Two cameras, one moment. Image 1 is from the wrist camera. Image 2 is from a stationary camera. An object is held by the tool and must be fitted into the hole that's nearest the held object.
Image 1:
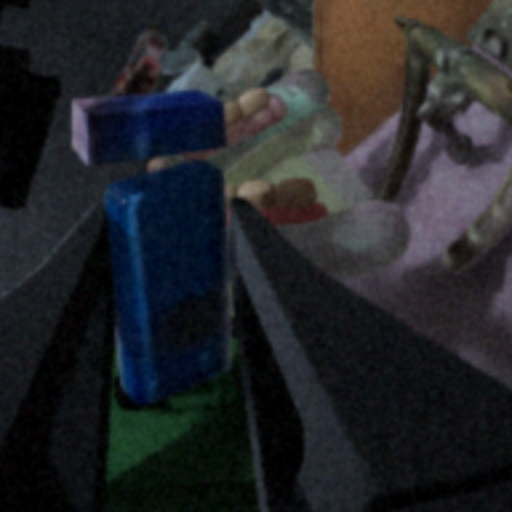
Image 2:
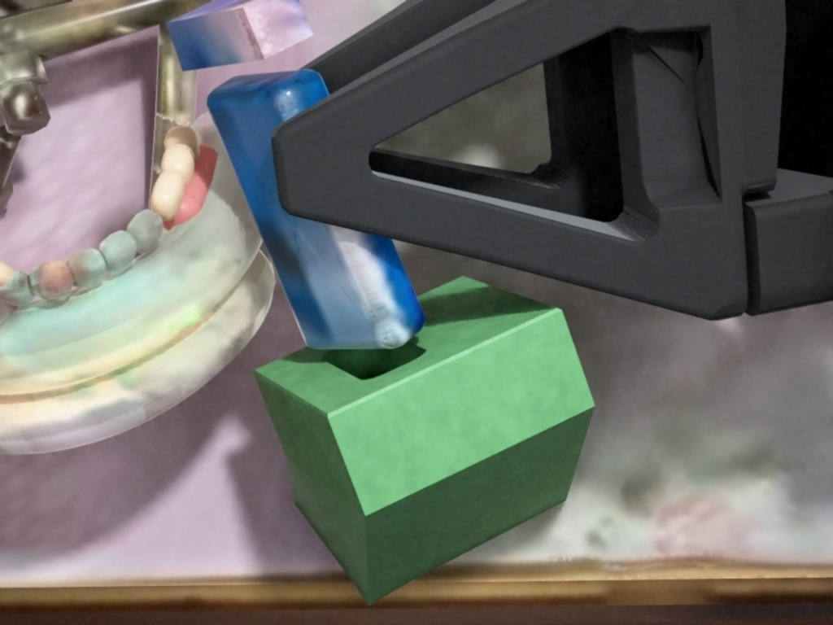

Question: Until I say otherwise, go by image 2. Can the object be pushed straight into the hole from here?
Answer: Not yet. Twist the object 24 deg clockwise, as seen from its tail end. Then slide it straight in.

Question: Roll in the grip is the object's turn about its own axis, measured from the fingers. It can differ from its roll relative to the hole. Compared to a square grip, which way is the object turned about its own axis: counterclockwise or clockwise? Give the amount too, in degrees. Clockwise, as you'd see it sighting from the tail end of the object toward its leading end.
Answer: counterclockwise, 31 deg
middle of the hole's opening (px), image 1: (174, 387)
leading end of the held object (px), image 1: (176, 381)
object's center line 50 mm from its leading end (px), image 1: (183, 183)
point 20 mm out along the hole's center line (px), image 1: (178, 322)
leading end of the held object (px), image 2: (368, 342)
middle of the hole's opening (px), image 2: (372, 354)
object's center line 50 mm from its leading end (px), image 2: (262, 83)
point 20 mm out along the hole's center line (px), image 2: (334, 251)
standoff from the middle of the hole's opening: 2.2 mm
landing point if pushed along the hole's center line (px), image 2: (372, 354)
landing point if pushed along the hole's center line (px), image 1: (175, 387)
